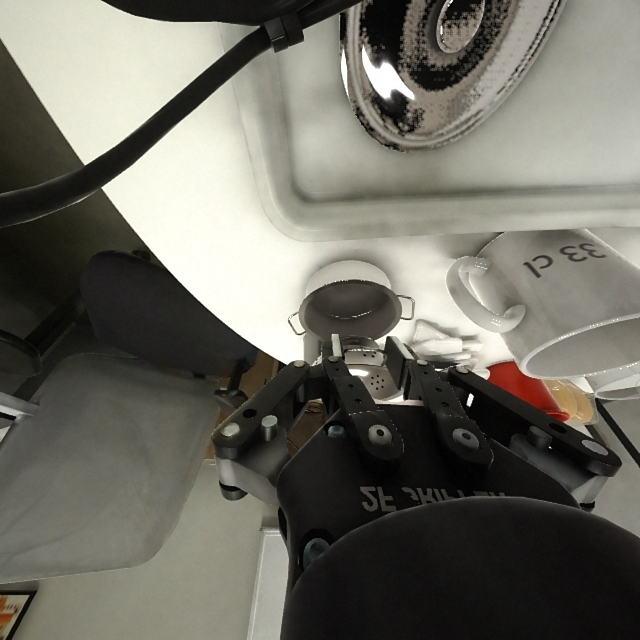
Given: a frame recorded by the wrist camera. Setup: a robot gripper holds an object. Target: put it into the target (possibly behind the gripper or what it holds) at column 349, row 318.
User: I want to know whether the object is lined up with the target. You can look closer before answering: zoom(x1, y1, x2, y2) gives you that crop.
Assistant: zoom(240, 210, 410, 380)
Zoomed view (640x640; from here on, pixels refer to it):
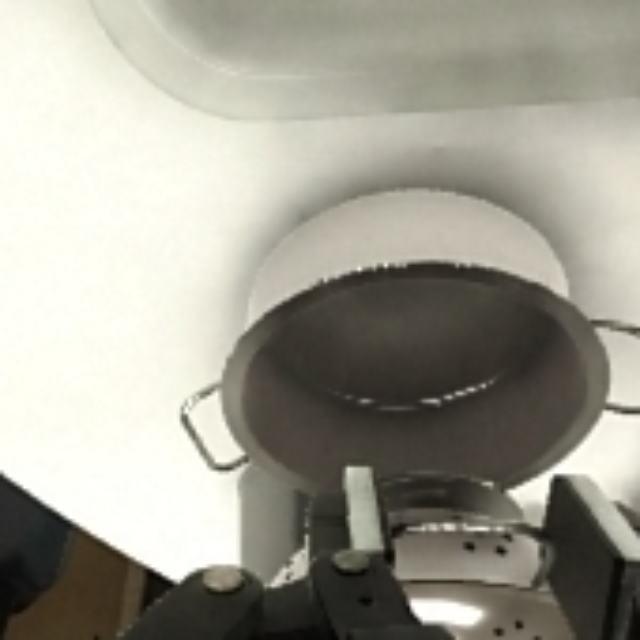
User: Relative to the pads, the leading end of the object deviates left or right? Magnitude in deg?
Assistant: Right, 0.2°
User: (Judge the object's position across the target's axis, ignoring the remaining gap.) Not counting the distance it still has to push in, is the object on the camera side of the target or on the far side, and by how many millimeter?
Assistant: On the far side, 28.3 mm.
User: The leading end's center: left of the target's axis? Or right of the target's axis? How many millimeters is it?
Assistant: Right, 0.1 mm
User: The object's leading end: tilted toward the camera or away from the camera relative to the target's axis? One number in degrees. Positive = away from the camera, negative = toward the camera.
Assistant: -1.8
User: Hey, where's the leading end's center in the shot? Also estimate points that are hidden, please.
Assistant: [419, 527]
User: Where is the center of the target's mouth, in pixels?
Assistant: [410, 408]
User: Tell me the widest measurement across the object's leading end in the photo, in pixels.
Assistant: 208 px
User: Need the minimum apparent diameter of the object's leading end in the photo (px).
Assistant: 101 px
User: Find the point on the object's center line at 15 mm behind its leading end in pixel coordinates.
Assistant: [422, 577]
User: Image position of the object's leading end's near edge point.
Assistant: [415, 471]
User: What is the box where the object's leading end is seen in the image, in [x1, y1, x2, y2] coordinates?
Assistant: [317, 472, 524, 573]
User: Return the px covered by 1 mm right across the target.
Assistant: 3.8
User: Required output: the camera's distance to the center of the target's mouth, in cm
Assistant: 22.1 cm
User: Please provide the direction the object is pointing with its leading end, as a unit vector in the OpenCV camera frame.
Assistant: [0.04, -0.80, 0.60]
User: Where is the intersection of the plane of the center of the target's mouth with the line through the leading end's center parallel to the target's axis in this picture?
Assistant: [415, 470]
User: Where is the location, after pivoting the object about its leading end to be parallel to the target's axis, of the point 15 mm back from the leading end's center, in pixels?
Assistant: [423, 576]
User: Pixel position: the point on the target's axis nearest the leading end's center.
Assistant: [415, 468]
